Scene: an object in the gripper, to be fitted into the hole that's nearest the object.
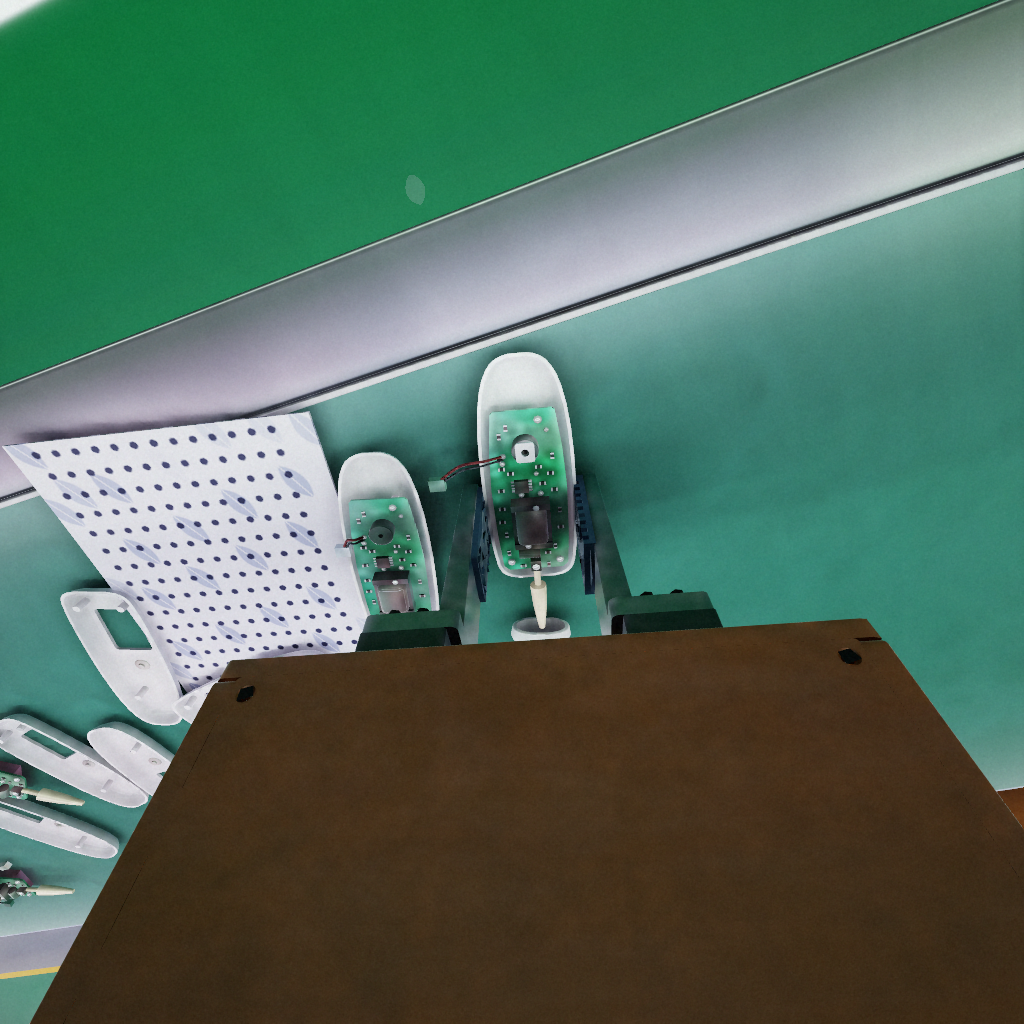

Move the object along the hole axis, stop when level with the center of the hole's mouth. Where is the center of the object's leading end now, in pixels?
x=542, y=627
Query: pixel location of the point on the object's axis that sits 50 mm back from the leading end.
x=533, y=535
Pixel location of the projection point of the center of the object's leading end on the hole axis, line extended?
x=540, y=624
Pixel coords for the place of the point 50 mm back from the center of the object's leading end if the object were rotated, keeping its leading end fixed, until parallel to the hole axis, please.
x=543, y=534
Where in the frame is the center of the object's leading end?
x=542, y=626
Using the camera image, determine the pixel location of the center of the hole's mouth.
x=540, y=625
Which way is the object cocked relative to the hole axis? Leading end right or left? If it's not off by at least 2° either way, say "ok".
Right
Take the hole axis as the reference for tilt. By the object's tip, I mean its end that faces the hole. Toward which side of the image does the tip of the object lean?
Right
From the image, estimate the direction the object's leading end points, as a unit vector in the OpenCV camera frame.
[0.10, 0.85, 0.52]
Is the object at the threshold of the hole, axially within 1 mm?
Yes
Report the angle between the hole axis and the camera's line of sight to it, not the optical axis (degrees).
46°
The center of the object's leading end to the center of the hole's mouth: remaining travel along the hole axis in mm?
0.7 mm
